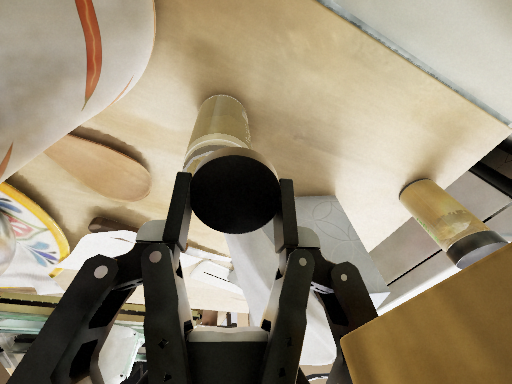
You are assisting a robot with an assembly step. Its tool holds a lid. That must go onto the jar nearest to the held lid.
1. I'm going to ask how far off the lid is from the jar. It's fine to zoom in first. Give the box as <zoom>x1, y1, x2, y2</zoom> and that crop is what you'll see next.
<zoom>180, 60, 390, 270</zoom>
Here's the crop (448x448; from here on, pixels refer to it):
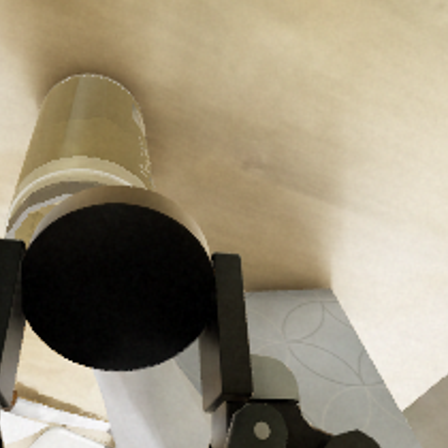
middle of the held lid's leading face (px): x=119, y=272
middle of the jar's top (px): x=82, y=262
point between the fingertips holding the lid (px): x=120, y=256
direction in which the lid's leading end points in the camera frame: [-0.04, -0.49, 0.87]
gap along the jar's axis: 6.3 mm
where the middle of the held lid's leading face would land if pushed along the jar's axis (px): x=119, y=259
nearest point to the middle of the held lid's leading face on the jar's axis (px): x=81, y=276

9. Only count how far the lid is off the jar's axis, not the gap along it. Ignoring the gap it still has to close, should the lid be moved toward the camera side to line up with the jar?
No

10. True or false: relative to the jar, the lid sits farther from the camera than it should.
False

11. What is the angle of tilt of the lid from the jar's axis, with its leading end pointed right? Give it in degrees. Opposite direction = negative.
3.3

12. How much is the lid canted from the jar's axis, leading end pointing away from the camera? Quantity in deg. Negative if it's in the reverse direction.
9.7
